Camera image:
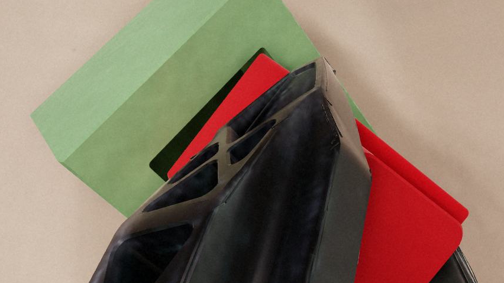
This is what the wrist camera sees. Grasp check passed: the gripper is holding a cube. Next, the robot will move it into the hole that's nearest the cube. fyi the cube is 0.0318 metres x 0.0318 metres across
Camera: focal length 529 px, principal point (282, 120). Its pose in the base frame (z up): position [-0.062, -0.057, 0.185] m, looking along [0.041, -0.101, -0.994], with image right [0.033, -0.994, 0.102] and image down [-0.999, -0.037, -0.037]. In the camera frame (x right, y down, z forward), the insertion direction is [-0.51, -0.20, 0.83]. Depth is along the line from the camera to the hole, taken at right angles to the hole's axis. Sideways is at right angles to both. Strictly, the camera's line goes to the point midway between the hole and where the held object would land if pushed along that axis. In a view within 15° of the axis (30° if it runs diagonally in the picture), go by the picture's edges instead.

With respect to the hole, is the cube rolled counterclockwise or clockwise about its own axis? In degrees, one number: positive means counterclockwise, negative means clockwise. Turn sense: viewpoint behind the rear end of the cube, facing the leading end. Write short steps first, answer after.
Across its leading end, its midline runs from (225, 210) to (315, 95)
Matched to the hole, that would run from (214, 202) to (324, 104)
So it's rolled about 12° counterclockwise
Answer: 12

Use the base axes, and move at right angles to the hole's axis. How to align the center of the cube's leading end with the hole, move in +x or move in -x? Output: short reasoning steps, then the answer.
Move down in the image ≈ 2.0 mm, along [-0.90, 0.44, -0.01]
Move away from the camera ≈ 0.1 mm, along [-0.38, -0.79, -0.48]
x: 2.0 × -0.9 + 0.1 × -0.38 = -1.8 mm
Answer: -x

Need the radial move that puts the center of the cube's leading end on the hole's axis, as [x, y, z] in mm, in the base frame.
[-1.9, 0.8, -0.1]

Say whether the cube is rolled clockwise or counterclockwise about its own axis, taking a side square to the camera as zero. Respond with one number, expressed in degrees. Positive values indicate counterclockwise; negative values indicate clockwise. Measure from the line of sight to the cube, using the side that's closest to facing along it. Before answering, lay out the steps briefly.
Across its leading end, its midline runs from (225, 210) to (315, 95)
Square to the camera, that would run from (212, 200) to (326, 106)
So it's rolled about 14° counterclockwise
Answer: 14

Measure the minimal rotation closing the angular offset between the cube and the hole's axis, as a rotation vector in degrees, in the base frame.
[10, 6, 5]

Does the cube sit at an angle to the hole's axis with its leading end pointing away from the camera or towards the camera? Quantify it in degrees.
Away, 6 deg

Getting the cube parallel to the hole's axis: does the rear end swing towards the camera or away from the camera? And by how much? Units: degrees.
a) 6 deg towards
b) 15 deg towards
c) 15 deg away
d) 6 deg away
d

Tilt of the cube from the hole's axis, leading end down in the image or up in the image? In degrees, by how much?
Up, 11 deg

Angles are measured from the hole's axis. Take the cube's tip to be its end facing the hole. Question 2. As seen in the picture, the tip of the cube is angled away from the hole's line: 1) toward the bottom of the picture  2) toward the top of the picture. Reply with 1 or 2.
2

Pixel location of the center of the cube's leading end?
(270, 153)

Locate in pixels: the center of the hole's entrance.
(255, 156)

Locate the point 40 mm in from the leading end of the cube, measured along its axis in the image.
(353, 253)

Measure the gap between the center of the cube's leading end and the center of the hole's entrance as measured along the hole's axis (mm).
4.7 mm

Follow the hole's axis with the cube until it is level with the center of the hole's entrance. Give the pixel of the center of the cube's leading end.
(259, 147)
